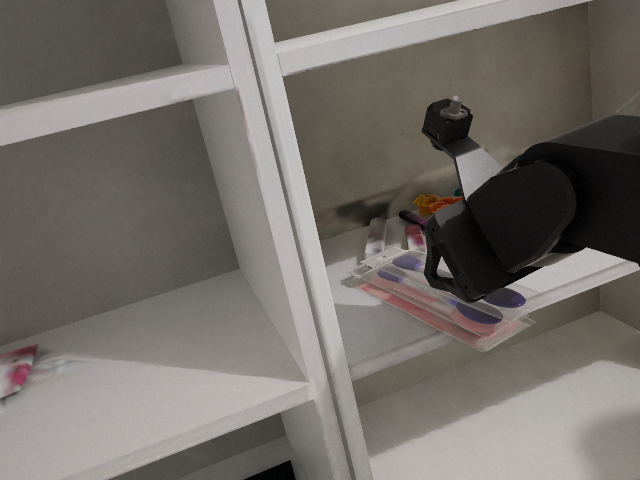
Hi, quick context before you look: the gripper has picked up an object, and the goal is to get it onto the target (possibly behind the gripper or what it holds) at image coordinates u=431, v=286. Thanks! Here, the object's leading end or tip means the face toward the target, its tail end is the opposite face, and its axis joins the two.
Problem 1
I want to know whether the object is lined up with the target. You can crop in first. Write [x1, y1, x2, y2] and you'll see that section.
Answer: [300, 120, 590, 410]
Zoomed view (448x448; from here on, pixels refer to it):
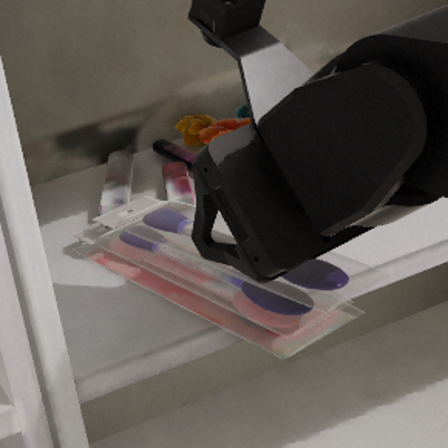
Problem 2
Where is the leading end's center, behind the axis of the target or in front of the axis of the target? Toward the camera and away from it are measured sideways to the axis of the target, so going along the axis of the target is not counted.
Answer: behind
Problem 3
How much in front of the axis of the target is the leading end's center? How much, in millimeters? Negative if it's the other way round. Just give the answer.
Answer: -5
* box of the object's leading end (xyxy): [92, 197, 382, 315]
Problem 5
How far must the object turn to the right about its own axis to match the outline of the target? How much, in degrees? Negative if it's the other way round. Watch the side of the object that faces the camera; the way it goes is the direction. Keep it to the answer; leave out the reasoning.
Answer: +0.1
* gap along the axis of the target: 3 mm
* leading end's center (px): [217, 246]
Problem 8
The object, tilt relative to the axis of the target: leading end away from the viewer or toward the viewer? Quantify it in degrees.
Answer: 0.8° toward
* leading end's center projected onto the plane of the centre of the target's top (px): [217, 250]
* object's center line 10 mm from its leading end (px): [214, 230]
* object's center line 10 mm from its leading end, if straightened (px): [214, 230]
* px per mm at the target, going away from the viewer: 0.8
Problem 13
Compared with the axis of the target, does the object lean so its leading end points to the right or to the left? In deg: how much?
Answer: 0.8° right
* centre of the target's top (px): [203, 256]
